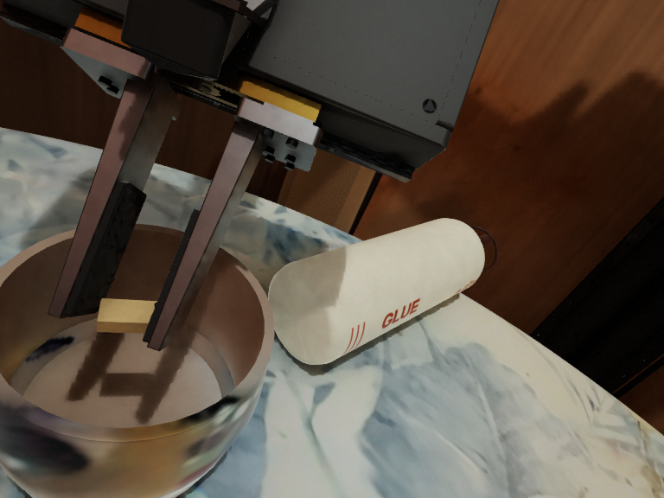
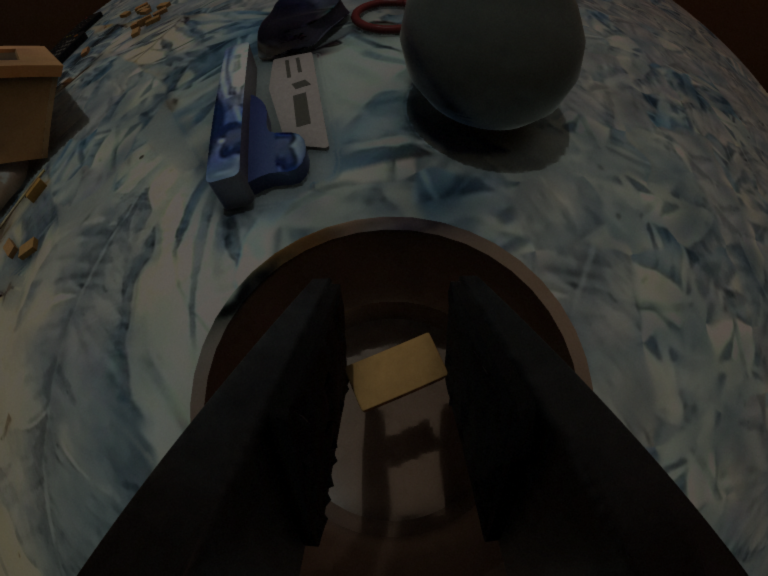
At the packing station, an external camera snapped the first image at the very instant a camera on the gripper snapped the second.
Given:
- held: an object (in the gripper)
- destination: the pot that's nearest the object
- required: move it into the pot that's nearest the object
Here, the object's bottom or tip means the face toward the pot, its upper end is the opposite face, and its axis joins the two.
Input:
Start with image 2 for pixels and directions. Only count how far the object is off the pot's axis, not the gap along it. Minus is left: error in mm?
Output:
1.1 mm
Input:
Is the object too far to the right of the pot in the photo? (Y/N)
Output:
Y
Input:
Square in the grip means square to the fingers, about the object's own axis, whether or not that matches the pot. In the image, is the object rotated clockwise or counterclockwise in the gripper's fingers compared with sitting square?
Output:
counterclockwise
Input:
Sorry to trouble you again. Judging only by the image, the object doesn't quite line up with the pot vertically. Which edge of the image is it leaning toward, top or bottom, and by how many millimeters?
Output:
Top, 7.4 mm
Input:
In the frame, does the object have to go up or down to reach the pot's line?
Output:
It has to go down in the frame.
